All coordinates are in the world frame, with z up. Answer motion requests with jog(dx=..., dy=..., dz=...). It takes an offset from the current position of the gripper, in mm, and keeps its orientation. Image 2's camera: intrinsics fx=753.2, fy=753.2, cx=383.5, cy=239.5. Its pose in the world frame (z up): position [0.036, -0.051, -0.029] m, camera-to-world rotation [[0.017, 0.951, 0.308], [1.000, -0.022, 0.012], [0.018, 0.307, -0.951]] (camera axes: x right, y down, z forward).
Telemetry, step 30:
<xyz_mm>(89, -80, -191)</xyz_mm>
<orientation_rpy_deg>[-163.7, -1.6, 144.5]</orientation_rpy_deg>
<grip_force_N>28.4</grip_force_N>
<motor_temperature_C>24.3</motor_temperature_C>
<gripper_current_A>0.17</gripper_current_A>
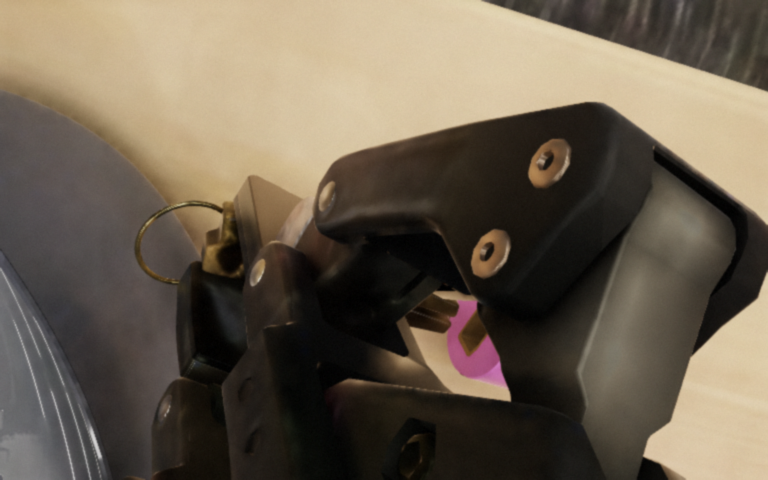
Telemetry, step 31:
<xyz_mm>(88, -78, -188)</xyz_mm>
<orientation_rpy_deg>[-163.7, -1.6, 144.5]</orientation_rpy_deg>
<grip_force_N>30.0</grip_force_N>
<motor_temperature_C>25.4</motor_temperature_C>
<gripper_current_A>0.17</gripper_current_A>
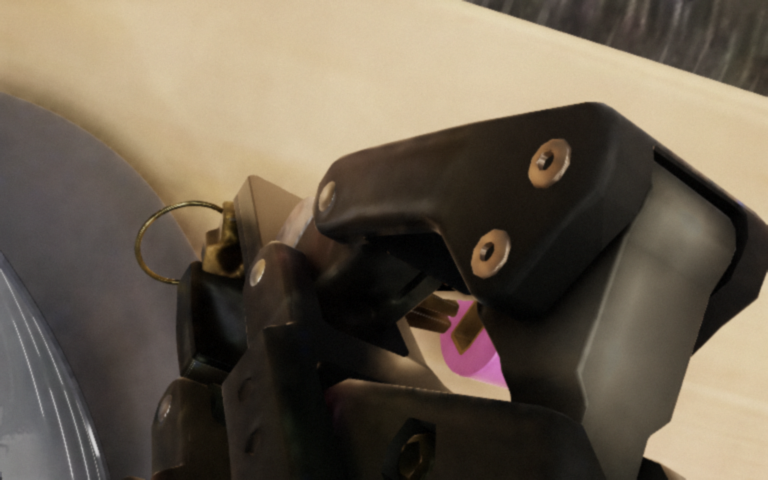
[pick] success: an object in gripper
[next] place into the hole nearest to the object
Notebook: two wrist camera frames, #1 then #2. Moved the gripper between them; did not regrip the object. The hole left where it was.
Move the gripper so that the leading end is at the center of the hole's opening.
jog(dx=5, dy=6, dz=-5)

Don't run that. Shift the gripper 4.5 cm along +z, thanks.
jog(dx=0, dy=0, dz=45)
